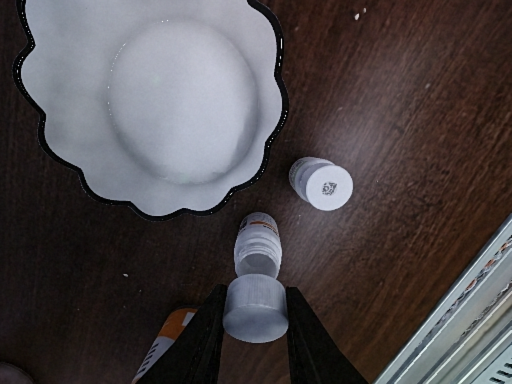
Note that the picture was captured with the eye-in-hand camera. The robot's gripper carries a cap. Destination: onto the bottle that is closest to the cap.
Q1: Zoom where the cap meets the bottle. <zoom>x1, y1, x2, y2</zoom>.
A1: <zoom>200, 210, 330, 340</zoom>
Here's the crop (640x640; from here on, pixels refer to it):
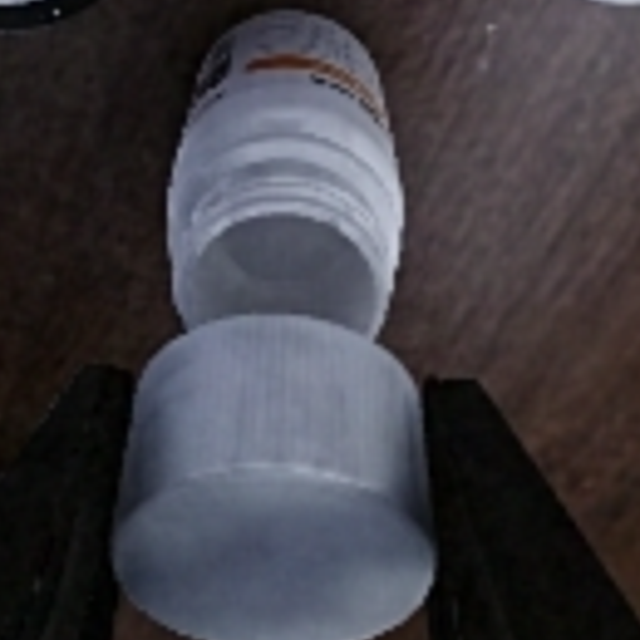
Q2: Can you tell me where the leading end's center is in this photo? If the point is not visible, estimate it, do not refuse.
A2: (277, 410)
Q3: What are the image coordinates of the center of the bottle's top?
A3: (281, 297)
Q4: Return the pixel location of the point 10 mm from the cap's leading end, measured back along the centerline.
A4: (274, 513)
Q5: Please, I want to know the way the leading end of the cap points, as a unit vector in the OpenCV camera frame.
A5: [0.03, -0.44, 0.90]
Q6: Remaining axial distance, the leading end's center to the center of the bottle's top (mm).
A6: 14 mm
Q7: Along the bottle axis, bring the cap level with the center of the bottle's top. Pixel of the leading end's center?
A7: (280, 319)
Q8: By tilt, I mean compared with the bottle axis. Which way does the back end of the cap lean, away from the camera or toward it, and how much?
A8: Away from the camera, 12 degrees.
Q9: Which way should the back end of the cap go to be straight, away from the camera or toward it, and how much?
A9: Toward the camera, 12 degrees.
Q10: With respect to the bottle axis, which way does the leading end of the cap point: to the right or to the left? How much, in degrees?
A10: 0°
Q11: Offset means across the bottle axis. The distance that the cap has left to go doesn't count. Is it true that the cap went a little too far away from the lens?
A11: Yes
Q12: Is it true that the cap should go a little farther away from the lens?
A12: No
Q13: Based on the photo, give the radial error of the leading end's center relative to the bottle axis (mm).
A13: 3 mm
